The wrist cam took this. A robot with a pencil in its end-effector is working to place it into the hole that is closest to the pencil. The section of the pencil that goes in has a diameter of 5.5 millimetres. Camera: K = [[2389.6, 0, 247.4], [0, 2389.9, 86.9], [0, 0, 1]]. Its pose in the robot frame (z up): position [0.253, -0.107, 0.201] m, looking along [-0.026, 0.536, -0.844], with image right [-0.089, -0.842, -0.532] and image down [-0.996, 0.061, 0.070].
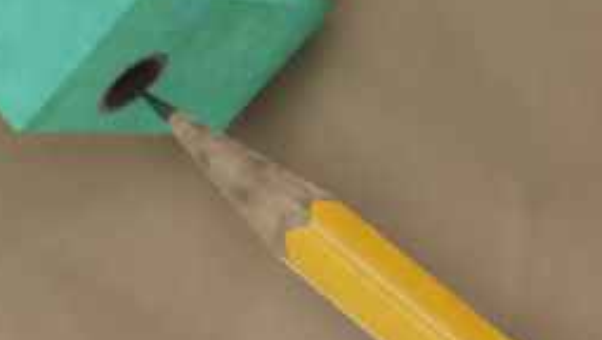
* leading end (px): (142, 92)
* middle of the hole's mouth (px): (133, 83)
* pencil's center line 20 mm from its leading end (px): (310, 230)
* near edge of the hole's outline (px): (124, 73)
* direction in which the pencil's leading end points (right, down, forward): [-0.73, -0.59, 0.35]
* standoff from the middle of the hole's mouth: 2.0 mm
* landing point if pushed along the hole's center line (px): (128, 76)
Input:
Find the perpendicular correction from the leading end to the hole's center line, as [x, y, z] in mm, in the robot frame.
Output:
[-0.7, 0.8, -1.6]
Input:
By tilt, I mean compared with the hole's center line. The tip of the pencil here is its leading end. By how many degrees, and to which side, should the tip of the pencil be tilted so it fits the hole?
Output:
9° to the right
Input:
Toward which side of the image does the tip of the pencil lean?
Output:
Left
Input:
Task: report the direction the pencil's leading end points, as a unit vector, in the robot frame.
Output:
[0.64, 0.76, 0.05]
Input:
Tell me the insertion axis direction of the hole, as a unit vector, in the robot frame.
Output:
[0.75, 0.66, 0.00]
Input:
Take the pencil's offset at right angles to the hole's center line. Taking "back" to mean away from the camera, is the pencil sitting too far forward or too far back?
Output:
too far forward
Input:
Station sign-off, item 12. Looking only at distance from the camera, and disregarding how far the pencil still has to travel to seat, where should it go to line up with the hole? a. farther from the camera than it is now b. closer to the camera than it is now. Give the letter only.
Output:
a
